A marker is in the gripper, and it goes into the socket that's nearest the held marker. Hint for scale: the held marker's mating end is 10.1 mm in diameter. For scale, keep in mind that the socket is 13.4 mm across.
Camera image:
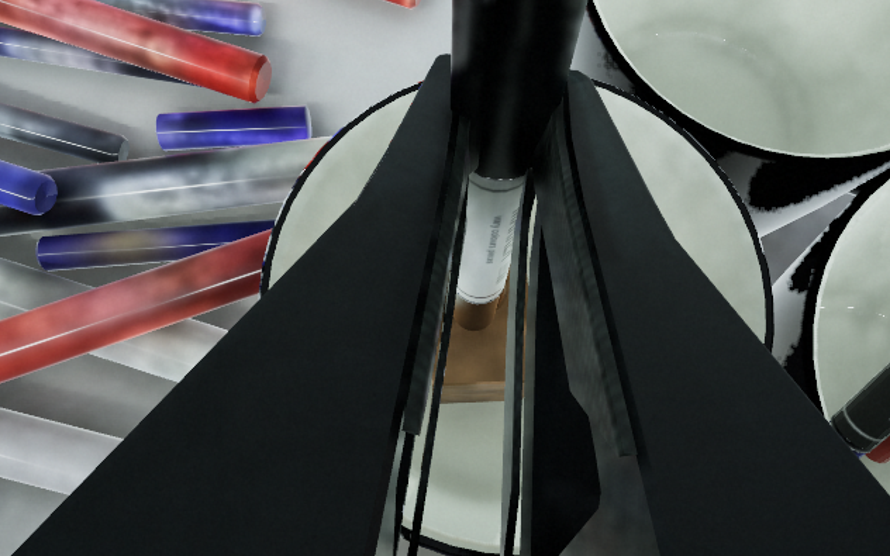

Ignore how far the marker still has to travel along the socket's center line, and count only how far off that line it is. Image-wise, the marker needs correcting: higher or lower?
Higher
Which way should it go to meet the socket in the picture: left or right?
Right
